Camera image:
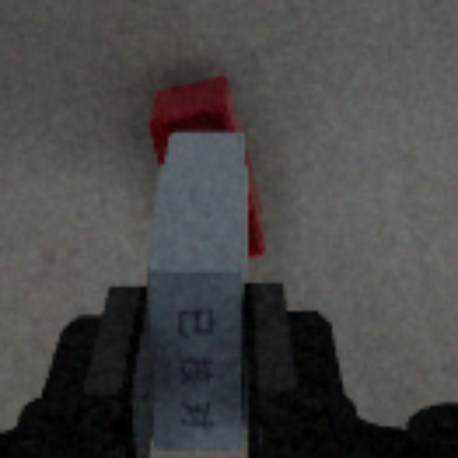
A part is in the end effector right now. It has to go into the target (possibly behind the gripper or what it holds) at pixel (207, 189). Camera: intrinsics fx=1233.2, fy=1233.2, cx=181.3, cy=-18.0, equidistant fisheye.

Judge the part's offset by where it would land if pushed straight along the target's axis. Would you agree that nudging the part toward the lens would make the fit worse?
Yes
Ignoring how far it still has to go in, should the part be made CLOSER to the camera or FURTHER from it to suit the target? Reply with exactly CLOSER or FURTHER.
FURTHER
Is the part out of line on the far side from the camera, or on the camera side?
On the camera side, 3 mm.
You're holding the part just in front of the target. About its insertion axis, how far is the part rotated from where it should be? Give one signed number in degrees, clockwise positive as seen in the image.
+13°
